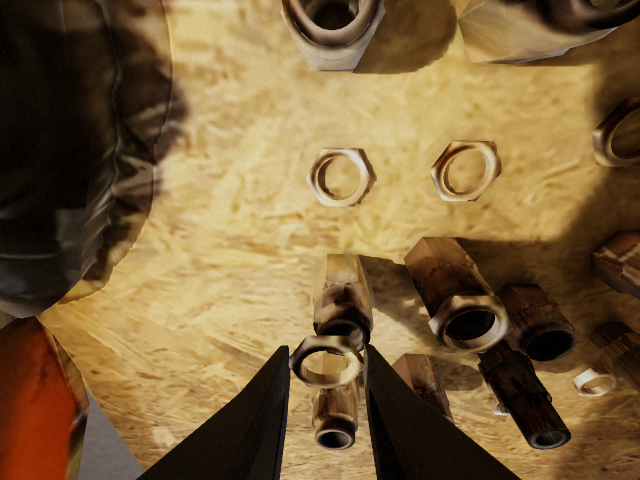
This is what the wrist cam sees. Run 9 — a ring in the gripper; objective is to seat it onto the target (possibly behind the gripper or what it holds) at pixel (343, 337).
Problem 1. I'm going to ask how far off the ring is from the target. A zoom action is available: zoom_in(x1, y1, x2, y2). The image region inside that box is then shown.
zoom_in(260, 250, 420, 410)
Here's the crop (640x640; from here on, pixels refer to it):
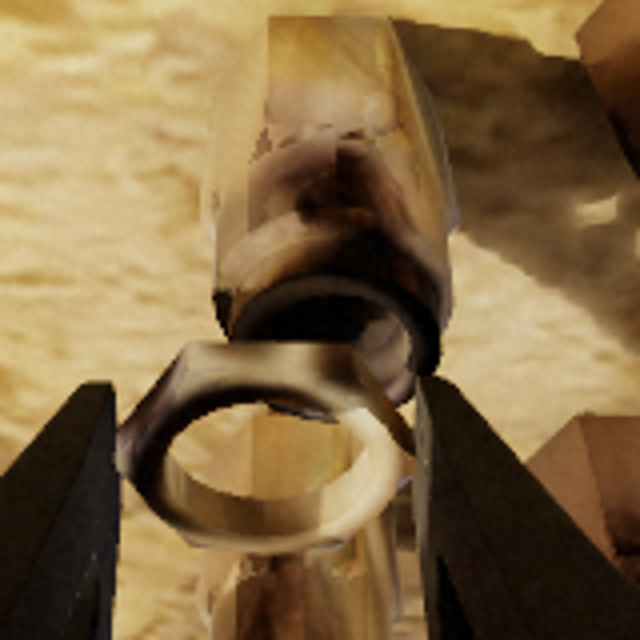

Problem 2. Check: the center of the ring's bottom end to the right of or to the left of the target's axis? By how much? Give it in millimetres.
Left, 6.8 mm

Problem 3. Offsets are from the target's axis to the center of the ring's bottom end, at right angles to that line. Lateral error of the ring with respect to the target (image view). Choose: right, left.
Left

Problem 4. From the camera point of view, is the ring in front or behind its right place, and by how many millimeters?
Behind, 4.2 mm

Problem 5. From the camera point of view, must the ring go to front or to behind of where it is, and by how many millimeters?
To front, 4.2 mm

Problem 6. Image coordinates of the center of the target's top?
[335, 349]

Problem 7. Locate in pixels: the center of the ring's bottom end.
[266, 435]

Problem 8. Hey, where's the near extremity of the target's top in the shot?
[335, 267]

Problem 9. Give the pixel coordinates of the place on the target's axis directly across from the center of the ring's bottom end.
[337, 405]

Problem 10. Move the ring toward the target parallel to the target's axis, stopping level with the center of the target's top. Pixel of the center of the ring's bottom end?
[267, 378]
